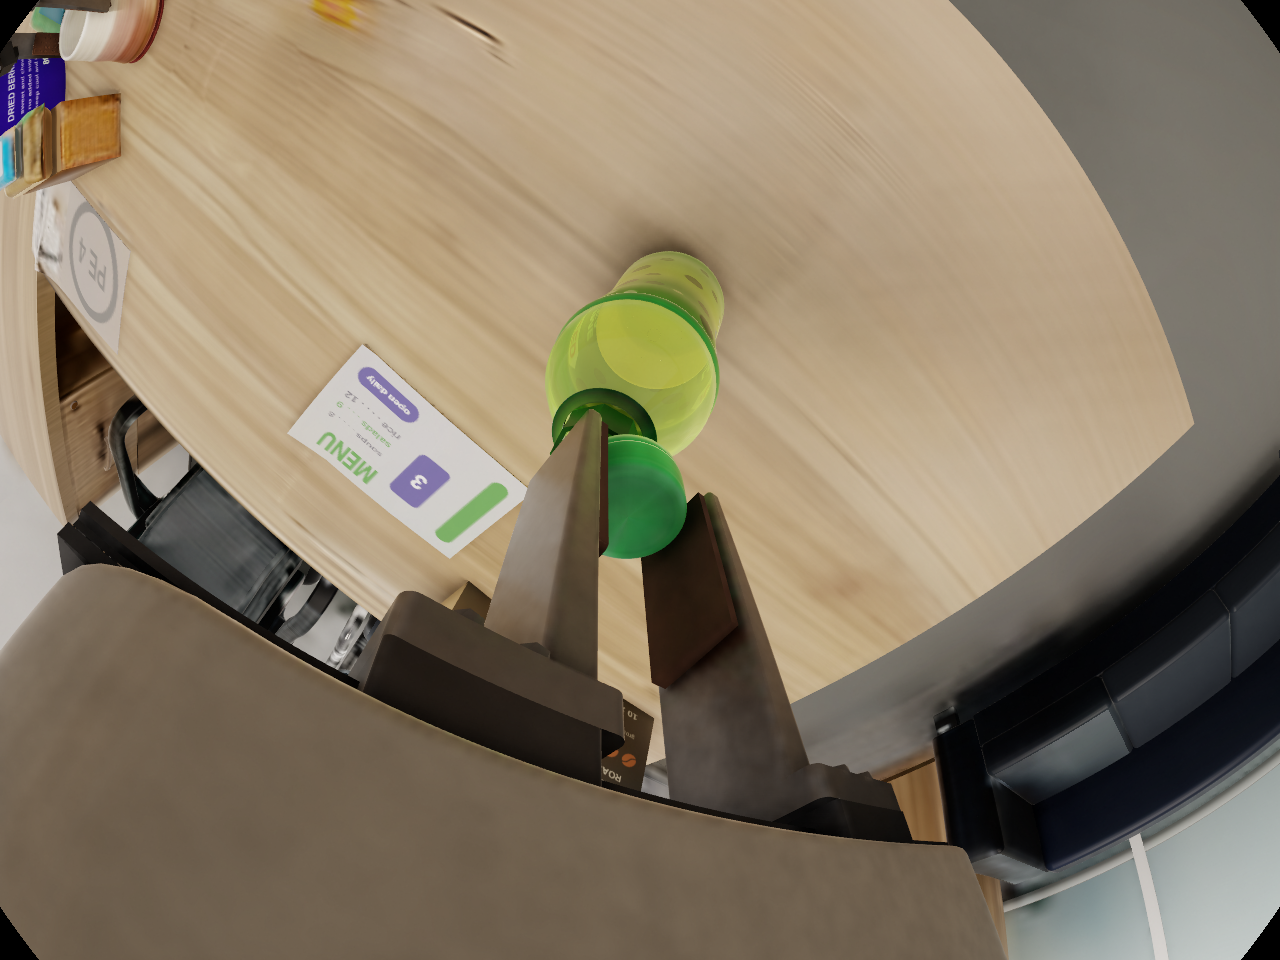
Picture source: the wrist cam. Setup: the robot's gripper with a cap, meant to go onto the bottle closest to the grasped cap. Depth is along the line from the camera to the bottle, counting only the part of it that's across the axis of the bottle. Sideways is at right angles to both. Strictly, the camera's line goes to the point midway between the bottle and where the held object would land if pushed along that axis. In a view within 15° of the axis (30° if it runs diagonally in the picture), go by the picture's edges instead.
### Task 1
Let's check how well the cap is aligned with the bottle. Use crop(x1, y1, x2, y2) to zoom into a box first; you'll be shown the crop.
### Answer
crop(530, 300, 790, 560)
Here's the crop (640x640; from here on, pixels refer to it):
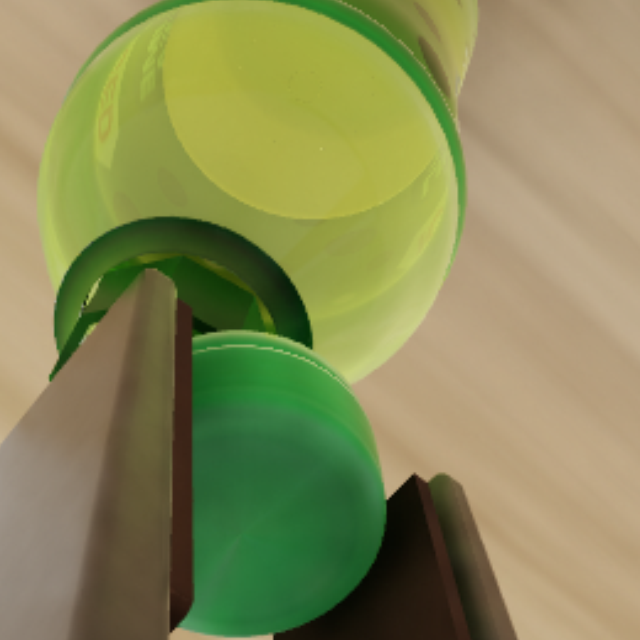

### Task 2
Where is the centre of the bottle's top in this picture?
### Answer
(153, 395)

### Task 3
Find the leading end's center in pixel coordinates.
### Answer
(235, 450)

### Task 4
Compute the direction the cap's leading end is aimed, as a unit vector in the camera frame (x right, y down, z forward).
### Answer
[-0.06, -0.53, 0.85]

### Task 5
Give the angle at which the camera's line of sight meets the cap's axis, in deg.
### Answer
32

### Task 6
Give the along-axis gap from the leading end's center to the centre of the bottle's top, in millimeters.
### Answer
6.0

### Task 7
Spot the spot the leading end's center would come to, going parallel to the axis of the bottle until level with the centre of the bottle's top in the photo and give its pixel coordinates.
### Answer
(245, 421)

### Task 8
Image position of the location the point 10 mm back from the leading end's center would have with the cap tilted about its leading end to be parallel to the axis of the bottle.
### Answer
(216, 502)

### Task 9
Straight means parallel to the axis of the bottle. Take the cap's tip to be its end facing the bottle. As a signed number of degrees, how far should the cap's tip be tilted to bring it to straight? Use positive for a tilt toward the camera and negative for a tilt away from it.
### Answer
+5°

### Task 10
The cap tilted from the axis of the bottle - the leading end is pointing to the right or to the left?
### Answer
left

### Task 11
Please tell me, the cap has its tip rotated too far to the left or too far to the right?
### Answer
Too far to the left.
